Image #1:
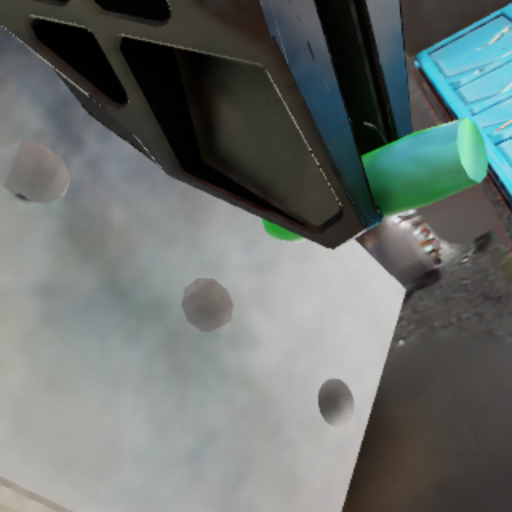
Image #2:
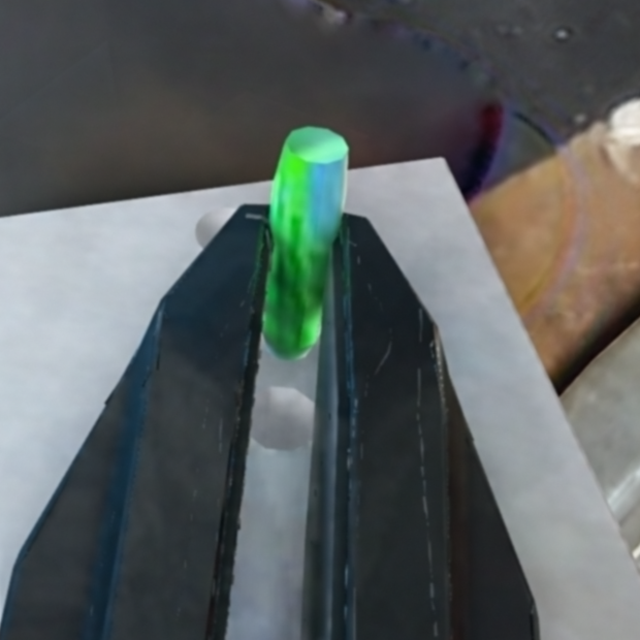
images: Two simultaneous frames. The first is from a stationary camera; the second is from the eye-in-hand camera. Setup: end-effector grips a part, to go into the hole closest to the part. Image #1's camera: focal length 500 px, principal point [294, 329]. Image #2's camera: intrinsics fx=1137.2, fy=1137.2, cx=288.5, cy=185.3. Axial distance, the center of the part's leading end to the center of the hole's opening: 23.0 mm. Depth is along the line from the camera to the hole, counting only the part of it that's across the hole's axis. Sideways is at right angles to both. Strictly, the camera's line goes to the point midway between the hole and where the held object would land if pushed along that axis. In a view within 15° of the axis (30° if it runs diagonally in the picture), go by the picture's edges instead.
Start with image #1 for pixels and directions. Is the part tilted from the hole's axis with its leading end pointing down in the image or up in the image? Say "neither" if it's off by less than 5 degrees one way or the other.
up
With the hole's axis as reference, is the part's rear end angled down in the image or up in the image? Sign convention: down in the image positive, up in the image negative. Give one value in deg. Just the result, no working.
10
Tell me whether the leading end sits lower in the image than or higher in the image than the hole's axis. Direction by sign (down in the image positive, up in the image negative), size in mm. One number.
-4.9
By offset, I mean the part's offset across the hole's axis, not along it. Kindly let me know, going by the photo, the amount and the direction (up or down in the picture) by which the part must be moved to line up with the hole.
Down, 4.9 mm
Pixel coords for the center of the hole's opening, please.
[208, 305]
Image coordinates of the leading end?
[276, 221]
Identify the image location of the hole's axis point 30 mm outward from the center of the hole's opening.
[332, 234]
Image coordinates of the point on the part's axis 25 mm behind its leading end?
[457, 157]
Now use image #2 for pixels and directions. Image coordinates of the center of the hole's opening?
[281, 418]
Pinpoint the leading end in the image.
[287, 344]
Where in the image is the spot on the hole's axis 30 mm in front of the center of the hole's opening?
[302, 268]
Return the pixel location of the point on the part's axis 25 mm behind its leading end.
[320, 157]
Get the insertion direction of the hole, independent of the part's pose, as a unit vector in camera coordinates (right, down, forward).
[-0.08, 0.68, 0.73]
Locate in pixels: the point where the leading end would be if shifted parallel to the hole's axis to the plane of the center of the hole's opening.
[272, 452]
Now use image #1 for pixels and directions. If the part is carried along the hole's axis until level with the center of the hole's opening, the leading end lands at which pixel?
[192, 278]
